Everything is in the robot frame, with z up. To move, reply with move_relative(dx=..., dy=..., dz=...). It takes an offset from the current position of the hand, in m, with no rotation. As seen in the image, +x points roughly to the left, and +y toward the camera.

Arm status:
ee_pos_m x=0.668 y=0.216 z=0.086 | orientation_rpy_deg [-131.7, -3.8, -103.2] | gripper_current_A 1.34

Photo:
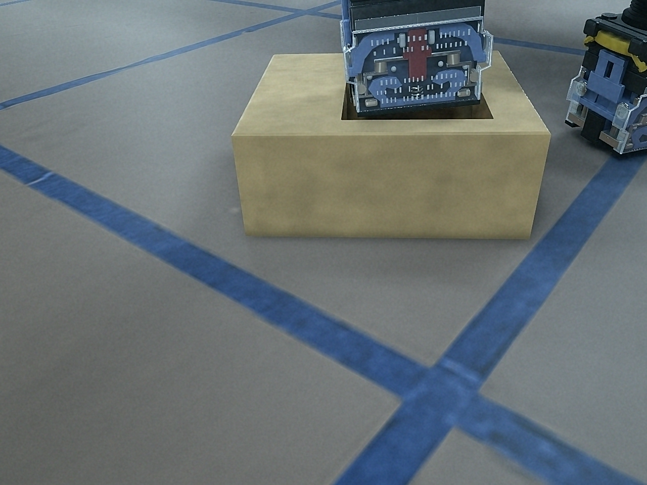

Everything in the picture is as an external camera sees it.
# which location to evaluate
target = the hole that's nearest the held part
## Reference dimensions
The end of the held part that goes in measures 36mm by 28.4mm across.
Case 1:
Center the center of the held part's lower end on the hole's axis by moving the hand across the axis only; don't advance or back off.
move_relative(dx=-0.001, dy=0.000, dz=0.000)

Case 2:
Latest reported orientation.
[-131.7, -3.8, -103.2]
